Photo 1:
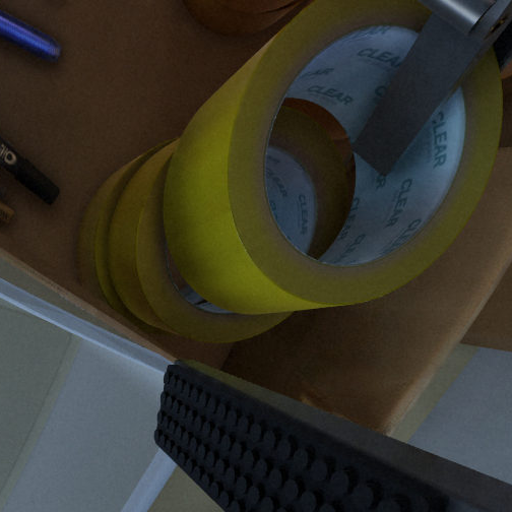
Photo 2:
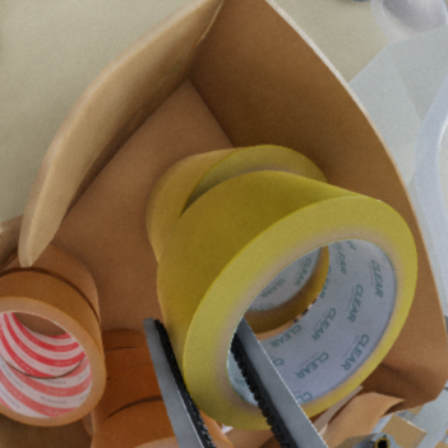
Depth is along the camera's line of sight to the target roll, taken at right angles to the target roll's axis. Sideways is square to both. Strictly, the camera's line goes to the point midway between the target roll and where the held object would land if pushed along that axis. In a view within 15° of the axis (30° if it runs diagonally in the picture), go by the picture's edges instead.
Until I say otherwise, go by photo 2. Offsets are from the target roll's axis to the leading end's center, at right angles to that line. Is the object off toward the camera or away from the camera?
toward the camera

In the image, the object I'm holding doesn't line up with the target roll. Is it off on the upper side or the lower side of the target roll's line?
lower

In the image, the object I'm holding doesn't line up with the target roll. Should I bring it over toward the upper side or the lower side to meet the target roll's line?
upper

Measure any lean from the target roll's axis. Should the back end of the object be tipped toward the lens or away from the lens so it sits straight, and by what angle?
Away from the lens, 2°

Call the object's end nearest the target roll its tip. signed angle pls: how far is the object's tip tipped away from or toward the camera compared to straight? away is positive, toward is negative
+2°

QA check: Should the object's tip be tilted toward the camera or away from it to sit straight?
The tip should be tilted 2° toward the camera.

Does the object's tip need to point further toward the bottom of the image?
Yes
